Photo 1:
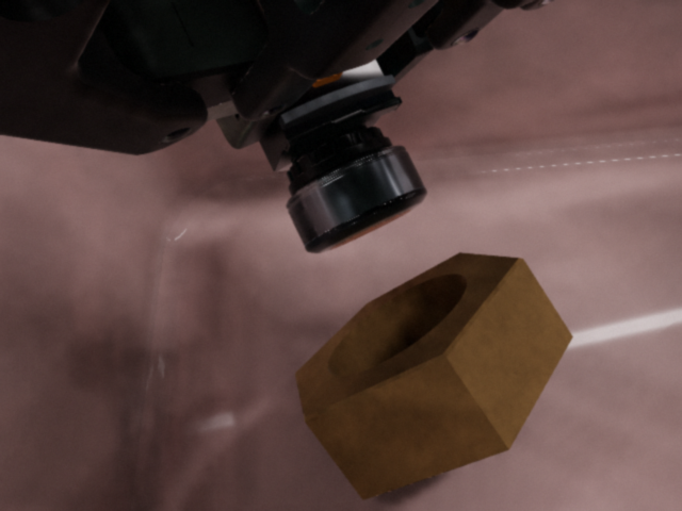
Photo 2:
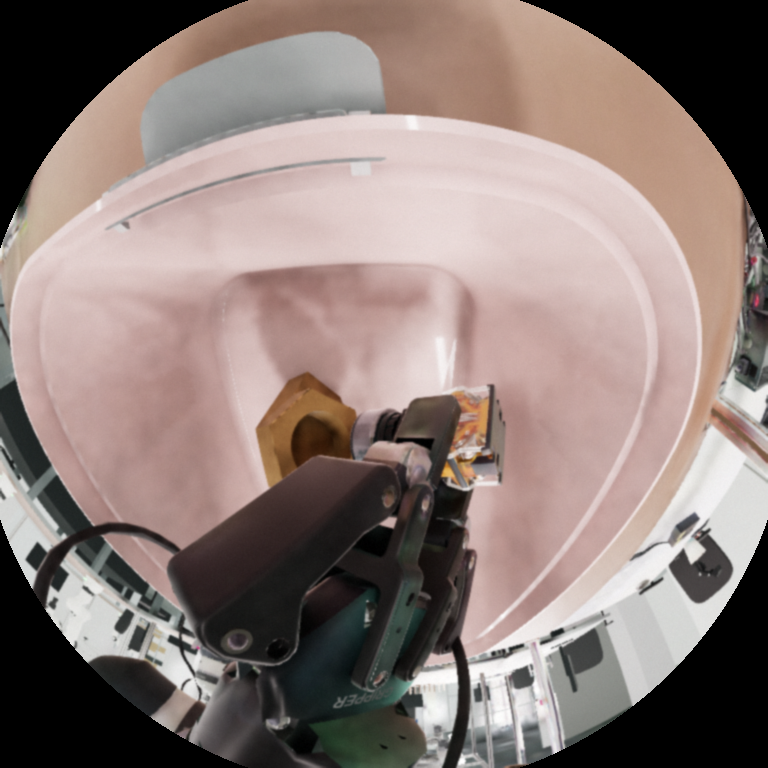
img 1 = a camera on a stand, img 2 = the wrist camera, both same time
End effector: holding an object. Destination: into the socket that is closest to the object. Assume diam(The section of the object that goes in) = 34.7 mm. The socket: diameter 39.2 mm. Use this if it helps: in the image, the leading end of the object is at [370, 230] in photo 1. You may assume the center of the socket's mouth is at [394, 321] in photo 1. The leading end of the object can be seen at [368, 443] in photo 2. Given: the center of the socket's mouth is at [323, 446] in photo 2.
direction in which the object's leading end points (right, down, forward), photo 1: [0.44, 0.90, -0.02]
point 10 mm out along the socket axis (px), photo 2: [333, 445]
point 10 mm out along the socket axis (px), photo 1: [371, 288]
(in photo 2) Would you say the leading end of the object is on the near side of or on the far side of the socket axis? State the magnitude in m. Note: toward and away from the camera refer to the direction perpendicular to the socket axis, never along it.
0.0149 m to the far side
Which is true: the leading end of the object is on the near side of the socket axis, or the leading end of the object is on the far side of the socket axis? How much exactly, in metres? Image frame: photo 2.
0.0149 m to the far side
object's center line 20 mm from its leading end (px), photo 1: [337, 161]
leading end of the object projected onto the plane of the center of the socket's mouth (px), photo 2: [345, 445]
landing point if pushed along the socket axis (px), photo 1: [412, 292]
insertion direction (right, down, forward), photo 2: [-0.70, 0.22, 0.68]
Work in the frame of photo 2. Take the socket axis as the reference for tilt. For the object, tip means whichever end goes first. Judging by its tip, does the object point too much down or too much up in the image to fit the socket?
up
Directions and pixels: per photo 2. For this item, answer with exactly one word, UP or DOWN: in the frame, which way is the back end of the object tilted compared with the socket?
DOWN
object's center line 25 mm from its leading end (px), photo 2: [410, 441]
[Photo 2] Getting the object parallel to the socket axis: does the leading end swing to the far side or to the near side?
far side
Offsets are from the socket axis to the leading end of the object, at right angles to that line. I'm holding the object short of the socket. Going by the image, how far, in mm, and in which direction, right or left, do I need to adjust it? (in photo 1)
7.9 mm, left
